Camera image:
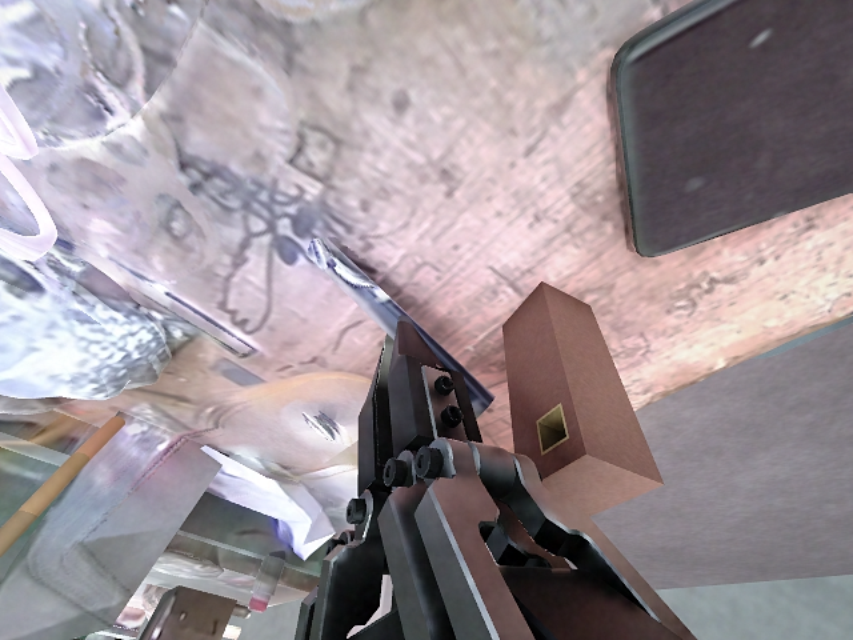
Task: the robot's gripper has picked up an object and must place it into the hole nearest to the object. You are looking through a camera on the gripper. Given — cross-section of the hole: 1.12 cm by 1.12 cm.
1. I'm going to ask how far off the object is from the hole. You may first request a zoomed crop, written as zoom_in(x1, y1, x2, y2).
zoom_in(430, 350, 600, 520)
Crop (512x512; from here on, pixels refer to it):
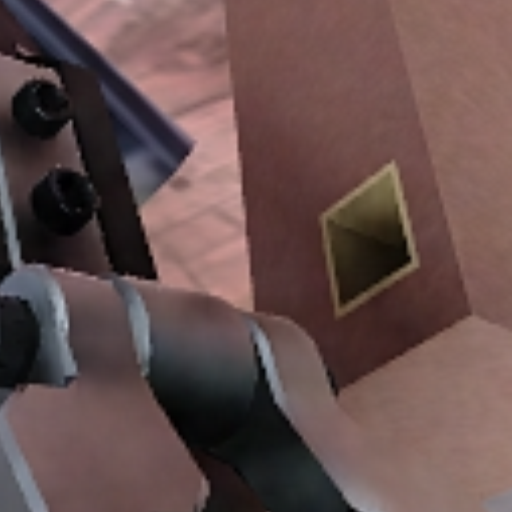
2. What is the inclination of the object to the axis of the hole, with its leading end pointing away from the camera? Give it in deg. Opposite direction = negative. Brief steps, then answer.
If it were straight, the object would be seen about 63° from end-on
It's seen about 86° from end-on
Its back end leans 86 - 63 = 23° further from the camera, so its leading end points nearer to the camera
So: -23
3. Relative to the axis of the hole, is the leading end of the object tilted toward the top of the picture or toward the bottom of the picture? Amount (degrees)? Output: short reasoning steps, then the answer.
Leading end at [167, 177]
10 mm back along its center line: [106, 119]
If it were straight, that would be at [95, 149]
The difference has a component of 32.2 px toward the top of the picture
At about 8.35 px/mm, that's 32.2 / 8.35 = 3.9 mm
Its back end leans asin(3.9 / 10) = 23° that way, so its leading end points toward the bottom of the picture
So: Down, 23 deg
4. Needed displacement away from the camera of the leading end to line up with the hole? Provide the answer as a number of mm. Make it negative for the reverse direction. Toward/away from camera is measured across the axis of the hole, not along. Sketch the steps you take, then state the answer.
Leading end at [167, 177], hole at [365, 239]
Gap along the axis ≈ 16.2 mm
Pushed straight in, it lands at [279, 221]
Its miss has a component of 87.0 px further from the camera
Scale that way ≈ 5.22 px/mm
Offset = 87.0 / 5.22 = 16.7 mm
So: -16.7
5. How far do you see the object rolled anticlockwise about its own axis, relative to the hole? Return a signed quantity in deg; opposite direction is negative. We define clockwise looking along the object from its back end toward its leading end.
9
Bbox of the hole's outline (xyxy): [325, 170, 411, 308]
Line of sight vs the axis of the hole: 53 deg
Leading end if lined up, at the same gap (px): [240, 189]
